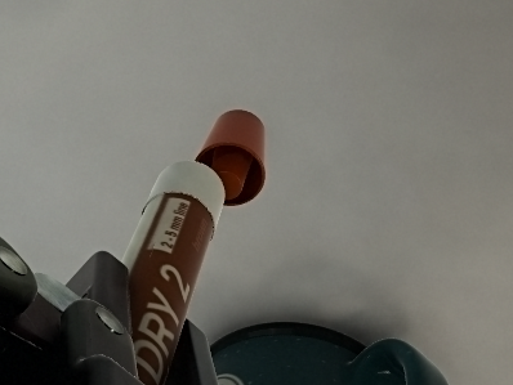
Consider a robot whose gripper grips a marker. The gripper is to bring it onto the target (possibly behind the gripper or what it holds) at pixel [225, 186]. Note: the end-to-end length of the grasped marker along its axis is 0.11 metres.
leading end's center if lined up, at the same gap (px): (223,194)
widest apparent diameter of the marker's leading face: 71 px
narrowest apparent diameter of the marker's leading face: 61 px
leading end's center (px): (190,190)
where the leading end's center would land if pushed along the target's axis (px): (193,182)
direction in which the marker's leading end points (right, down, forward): [0.24, -0.56, 0.79]
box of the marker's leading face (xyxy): [155, 158, 225, 221]
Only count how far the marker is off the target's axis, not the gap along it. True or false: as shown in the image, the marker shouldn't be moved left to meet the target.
True
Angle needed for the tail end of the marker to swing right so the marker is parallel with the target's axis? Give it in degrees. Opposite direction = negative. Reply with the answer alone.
2
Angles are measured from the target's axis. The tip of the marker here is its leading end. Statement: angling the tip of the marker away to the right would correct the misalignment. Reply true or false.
false
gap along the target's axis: 4.1 mm
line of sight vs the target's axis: 32 degrees
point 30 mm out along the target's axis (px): (208,254)
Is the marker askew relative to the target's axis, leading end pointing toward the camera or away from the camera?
away
